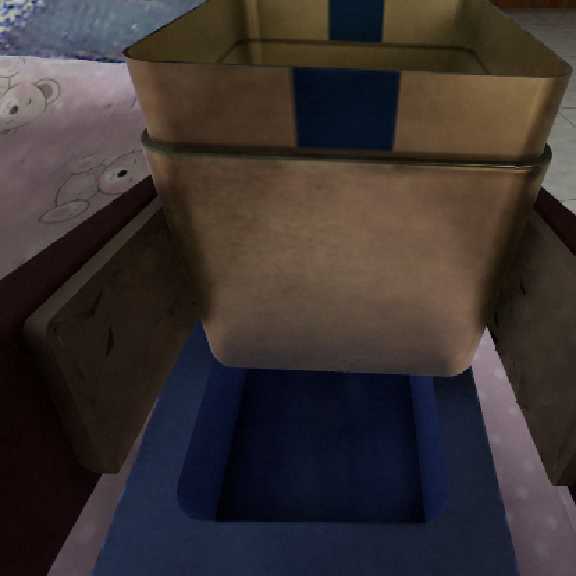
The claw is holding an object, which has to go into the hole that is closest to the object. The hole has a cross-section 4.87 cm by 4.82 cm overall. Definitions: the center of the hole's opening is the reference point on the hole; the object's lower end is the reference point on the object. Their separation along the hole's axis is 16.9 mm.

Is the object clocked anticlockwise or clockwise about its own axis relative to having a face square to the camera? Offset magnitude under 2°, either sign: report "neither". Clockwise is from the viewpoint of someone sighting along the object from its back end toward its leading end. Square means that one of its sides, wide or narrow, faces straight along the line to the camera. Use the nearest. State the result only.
neither
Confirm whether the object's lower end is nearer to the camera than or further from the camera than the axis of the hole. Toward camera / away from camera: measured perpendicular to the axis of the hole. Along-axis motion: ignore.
further
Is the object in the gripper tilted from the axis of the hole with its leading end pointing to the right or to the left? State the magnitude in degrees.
left, 1°
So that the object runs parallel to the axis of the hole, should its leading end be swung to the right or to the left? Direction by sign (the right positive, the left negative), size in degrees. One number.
1
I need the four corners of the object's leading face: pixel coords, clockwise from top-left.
(259, 208), (441, 216), (478, 379), (202, 367)
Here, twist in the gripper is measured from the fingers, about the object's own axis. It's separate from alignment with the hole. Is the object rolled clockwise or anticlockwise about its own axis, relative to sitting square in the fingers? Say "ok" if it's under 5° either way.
ok
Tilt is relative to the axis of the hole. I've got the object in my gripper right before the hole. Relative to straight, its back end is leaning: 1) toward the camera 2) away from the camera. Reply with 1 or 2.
2
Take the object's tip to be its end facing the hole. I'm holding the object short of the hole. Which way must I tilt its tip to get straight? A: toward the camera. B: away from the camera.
B
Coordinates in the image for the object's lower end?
(346, 276)
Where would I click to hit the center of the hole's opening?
(320, 387)
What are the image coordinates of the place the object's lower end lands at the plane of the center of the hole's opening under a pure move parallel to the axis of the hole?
(346, 322)
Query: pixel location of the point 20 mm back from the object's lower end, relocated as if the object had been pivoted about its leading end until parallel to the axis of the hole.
(347, 201)
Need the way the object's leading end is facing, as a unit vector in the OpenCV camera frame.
[-0.03, 0.76, 0.65]
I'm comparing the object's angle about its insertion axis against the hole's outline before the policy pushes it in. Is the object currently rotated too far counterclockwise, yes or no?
No.
